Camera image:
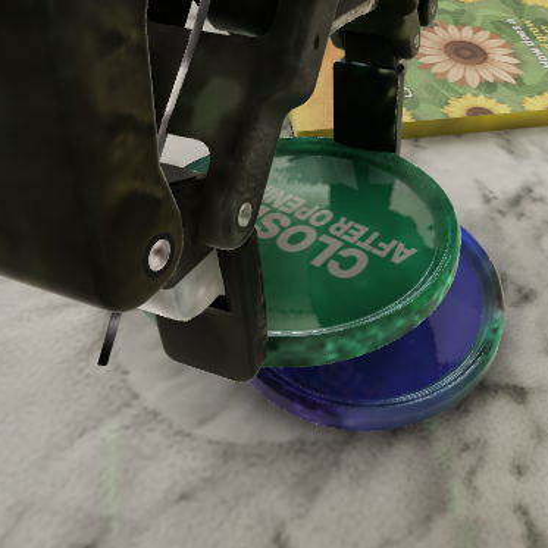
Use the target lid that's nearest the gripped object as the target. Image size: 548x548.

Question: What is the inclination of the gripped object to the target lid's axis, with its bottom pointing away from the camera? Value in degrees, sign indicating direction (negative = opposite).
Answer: -5
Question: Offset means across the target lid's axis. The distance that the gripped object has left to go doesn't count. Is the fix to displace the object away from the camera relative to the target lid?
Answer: Yes
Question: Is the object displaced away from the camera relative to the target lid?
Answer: No
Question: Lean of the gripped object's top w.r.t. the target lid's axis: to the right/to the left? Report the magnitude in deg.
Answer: Left, 1°
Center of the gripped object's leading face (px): [303, 235]
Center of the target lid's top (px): [369, 279]
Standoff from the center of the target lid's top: 21.2 mm
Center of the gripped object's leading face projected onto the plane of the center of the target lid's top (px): [303, 286]
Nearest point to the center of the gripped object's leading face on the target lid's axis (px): [375, 230]
